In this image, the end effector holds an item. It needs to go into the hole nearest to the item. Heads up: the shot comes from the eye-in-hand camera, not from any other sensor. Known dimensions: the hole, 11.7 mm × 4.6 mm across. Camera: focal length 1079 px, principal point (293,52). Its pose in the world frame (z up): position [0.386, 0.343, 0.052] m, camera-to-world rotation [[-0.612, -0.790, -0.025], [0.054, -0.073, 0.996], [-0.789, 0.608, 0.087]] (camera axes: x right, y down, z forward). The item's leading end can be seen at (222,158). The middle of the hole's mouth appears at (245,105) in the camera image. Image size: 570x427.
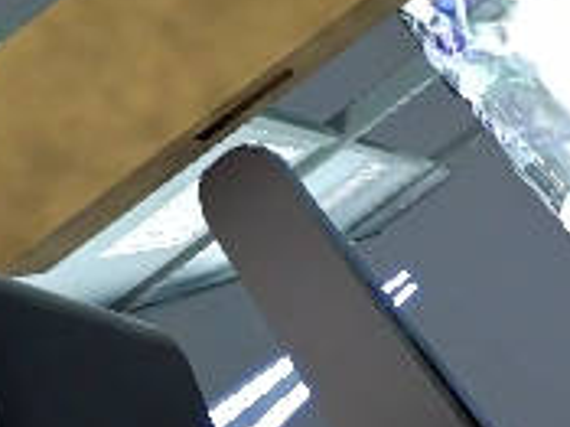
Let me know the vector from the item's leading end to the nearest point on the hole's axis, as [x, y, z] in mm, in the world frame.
[0.4, -1.7, -5.3]
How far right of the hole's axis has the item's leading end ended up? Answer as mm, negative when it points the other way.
-5
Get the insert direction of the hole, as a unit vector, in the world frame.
[0.97, 0.24, 0.00]
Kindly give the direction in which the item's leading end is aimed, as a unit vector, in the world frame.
[0.97, 0.25, 0.00]
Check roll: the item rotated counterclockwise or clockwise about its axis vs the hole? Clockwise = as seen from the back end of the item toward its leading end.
Counterclockwise
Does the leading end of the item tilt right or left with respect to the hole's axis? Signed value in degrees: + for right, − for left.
0
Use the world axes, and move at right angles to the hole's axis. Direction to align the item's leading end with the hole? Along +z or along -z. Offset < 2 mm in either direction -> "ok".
-z
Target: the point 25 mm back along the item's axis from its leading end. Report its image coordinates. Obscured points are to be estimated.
(369,368)
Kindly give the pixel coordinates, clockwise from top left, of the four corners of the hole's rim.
(193,138), (288,67), (295,73), (203,142)
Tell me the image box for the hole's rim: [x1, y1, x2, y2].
[193, 67, 295, 142]
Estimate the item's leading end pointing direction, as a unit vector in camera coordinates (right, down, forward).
[-0.58, -0.78, 0.23]
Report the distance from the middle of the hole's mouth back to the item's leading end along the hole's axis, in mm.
2 mm
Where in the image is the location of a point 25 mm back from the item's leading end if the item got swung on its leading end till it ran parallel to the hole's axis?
(370,368)
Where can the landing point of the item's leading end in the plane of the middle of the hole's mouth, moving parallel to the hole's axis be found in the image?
(208,138)
